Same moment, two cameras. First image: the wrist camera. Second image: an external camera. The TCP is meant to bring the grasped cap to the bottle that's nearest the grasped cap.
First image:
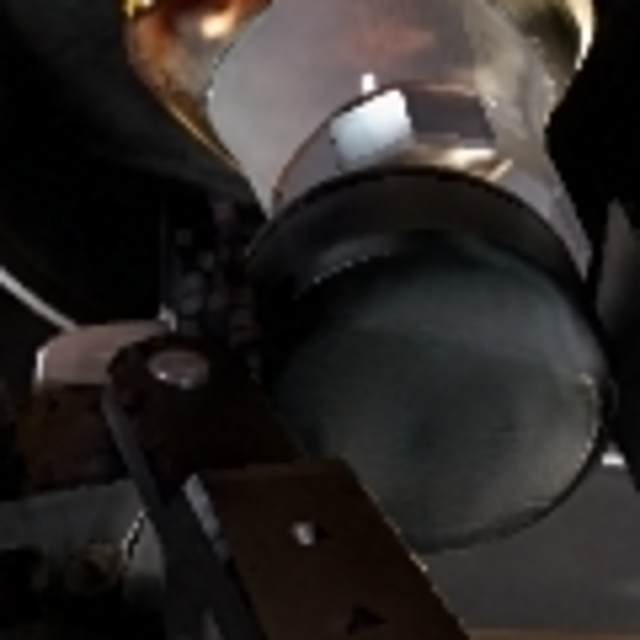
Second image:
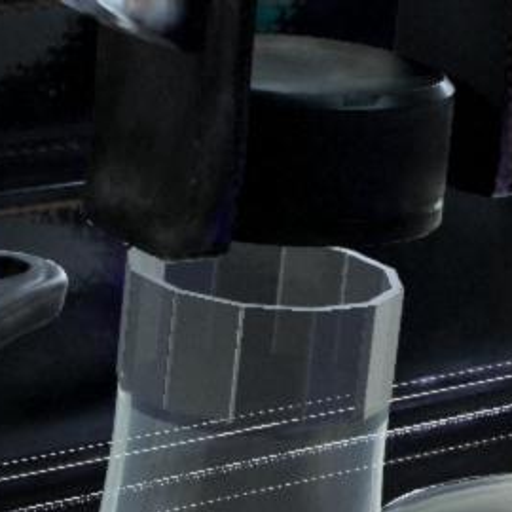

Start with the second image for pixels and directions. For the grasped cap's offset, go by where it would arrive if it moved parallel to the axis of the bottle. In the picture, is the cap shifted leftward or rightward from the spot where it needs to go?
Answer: It's shifted rightward.
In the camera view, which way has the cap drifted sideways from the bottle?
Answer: To the right
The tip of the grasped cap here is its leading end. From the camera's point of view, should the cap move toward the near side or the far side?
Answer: Toward the near side.
